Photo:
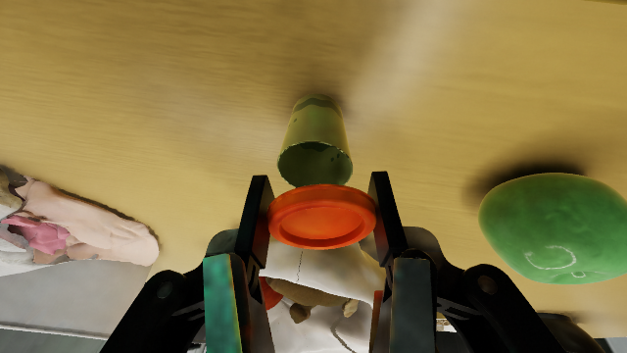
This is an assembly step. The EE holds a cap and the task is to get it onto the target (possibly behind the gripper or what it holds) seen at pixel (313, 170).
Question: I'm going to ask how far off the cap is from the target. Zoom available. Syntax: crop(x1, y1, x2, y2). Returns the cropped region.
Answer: crop(250, 80, 450, 280)
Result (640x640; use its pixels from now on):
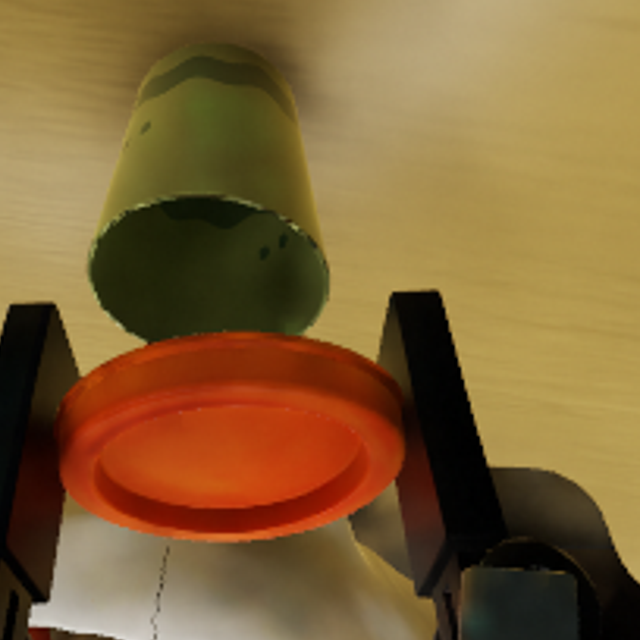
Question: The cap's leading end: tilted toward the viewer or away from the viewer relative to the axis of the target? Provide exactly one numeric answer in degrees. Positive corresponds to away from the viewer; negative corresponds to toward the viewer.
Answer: 1
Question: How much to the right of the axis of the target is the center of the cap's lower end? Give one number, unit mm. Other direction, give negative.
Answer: 7.2
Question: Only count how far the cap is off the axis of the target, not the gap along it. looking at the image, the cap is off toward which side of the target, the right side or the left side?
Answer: the right side
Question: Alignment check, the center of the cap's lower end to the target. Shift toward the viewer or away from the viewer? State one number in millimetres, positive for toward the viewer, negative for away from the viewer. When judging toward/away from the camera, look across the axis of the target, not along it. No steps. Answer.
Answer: -4.1
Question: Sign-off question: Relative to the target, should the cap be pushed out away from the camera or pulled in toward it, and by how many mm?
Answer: Out away from the camera, 4.1 mm
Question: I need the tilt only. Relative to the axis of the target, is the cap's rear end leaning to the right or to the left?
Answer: Right
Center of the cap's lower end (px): x=229, y=431
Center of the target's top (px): x=205, y=288
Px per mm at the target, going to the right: 5.5
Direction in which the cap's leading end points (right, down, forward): [-0.02, -0.77, 0.64]
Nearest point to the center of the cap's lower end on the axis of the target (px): x=181, y=437
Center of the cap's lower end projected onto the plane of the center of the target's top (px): x=246, y=278
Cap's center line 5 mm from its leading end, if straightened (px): x=226, y=461
